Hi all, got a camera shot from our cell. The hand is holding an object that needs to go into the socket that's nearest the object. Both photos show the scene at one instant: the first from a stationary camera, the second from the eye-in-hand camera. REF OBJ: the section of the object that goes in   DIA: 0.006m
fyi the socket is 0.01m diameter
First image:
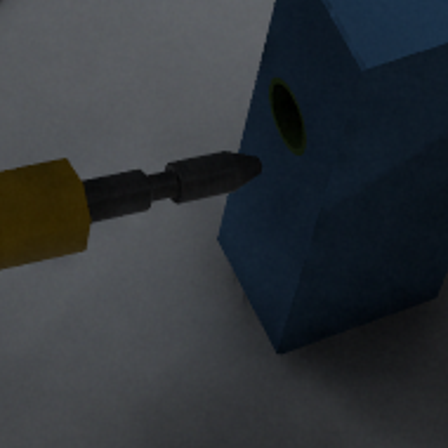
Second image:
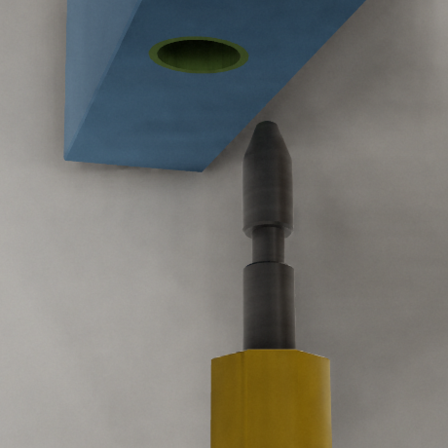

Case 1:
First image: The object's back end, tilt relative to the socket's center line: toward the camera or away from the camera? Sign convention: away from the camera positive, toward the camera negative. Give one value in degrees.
-7
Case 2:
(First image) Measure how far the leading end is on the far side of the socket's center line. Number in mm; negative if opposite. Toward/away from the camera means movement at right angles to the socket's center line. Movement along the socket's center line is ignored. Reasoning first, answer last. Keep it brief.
The first image: leading end at (259, 165), socket at (287, 116)
The second image: leading end at (267, 124), socket at (198, 55)
Let g be the gap along the axis, d the offset away from the first image's camera, and s the offset downward in the first image
s ≈ 5.3 mm
In the first image it looks 6.0 mm out along the axis: 0.94 g + 0.35 d = 6.0
In the second image it looks 8.1 mm across the axis (right is positive): -0.66 d + 0.75 s = 8.1
Solving: g = 8.7 mm, d = -6.2 mm
Answer: -6.2
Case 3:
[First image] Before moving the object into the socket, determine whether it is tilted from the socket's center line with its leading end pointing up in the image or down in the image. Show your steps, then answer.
Leading end at (259, 165)
30 mm back along its center line: (66, 206)
If it were straight, that would be at (65, 230)
The difference has a component of 22.3 px up in the image
At about 7.27 px/mm, that's 22.3 / 7.27 = 3.1 mm
Its back end leans asin(3.1 / 30) = 6° that way, so its leading end points down in the image
Answer: Down
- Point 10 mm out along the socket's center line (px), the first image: (225, 136)
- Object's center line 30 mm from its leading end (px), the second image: (269, 368)
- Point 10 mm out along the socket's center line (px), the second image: (198, 136)
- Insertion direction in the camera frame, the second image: [-0.01, -0.99, 0.12]
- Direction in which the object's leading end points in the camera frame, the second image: [-0.02, -0.96, 0.27]
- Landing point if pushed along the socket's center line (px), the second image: (266, 54)
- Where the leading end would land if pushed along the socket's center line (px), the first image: (313, 146)
